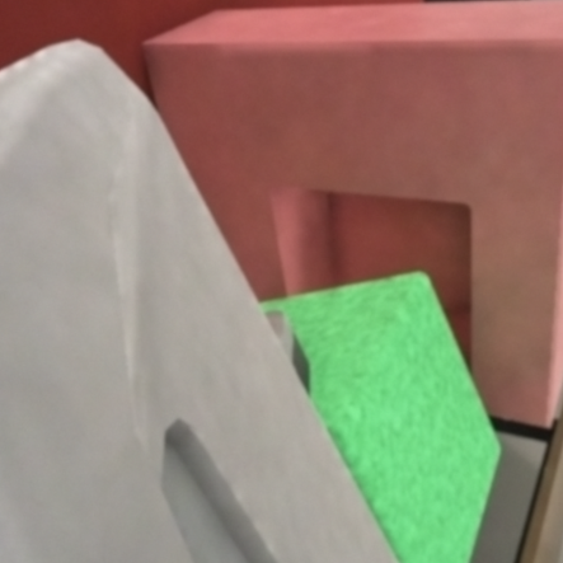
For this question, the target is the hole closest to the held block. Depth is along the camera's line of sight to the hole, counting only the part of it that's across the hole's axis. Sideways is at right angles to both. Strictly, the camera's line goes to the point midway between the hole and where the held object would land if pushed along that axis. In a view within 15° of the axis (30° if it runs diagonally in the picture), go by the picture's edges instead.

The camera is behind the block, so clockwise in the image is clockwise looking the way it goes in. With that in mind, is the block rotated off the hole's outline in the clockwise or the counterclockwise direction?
It's rotated off in the counterclockwise direction.
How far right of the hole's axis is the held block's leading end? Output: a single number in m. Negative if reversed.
0.0129
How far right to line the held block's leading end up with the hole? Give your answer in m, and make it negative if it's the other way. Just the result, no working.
-0.0129
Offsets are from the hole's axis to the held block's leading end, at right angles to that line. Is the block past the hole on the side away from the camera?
Yes
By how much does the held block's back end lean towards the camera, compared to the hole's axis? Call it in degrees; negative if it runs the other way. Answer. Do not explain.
1
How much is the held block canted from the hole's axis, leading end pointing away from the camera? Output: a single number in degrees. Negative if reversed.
1
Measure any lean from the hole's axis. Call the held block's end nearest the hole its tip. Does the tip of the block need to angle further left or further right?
Further right
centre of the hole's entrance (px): (371, 285)
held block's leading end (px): (369, 374)
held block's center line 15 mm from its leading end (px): (349, 410)
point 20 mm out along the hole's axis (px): (343, 325)
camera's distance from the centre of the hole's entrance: 19.9 cm
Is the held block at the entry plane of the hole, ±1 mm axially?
no
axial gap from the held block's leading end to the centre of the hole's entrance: 0.0203 m
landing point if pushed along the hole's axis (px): (395, 331)
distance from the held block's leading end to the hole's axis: 0.0162 m
